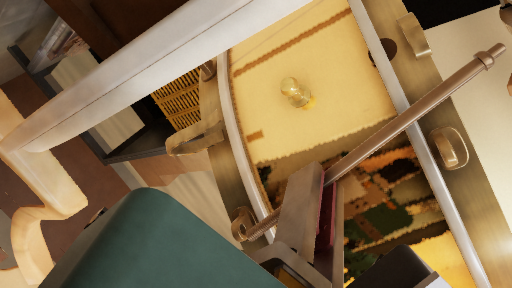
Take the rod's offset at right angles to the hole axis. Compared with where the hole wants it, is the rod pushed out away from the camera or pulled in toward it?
Pulled in
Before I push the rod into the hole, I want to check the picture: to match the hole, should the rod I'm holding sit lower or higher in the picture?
higher
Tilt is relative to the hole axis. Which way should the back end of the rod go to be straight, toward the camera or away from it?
Away from the camera, by 2°.
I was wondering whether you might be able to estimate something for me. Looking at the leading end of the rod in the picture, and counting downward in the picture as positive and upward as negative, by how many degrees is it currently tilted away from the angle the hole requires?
+15°
